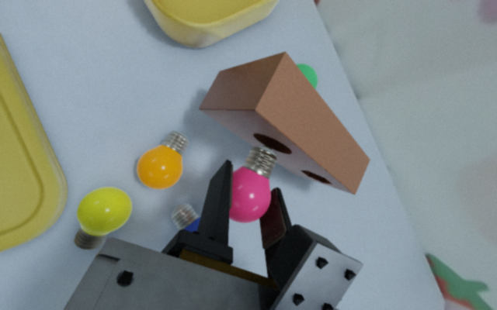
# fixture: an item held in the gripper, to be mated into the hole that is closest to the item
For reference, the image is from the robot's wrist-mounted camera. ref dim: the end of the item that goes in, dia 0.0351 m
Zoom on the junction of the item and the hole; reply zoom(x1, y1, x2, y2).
zoom(180, 70, 340, 230)
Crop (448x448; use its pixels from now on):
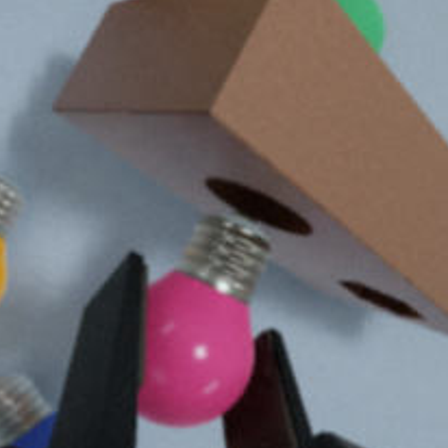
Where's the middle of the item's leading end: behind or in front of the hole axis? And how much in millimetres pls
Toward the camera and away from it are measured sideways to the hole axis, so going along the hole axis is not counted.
Hard to tell from this view: probably between 11.0 mm in front and 2.0 mm behind. I'd look again from closer, or from another side.
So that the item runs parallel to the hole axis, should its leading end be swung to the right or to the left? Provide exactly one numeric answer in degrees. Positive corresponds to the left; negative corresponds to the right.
-0.8
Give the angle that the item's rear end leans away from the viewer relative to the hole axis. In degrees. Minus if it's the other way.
1.0
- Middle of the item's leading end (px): (246, 214)
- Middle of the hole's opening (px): (257, 207)
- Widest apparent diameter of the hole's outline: 120 px
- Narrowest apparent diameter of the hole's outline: 26 px
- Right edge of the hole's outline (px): (311, 234)
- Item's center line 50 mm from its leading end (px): (173, 364)
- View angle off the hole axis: 77.3°
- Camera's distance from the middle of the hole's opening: 17.9 cm
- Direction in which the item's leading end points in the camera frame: [0.44, -0.89, 0.11]
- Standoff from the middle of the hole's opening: 4.2 mm
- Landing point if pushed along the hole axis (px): (252, 202)
